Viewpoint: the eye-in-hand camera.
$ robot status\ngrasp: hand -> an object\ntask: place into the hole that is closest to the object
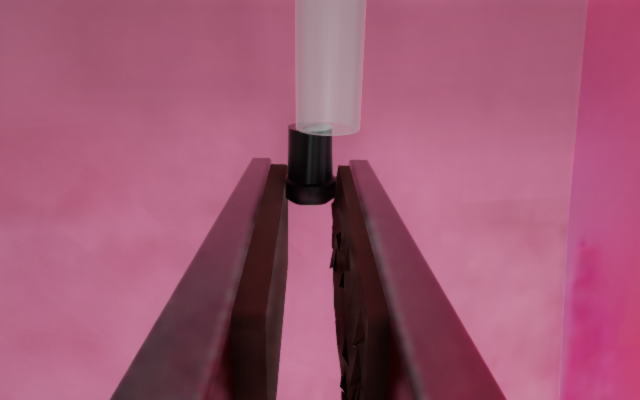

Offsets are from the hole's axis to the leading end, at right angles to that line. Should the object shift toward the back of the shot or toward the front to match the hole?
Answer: Toward the front
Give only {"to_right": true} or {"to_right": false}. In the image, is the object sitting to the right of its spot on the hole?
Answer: {"to_right": false}
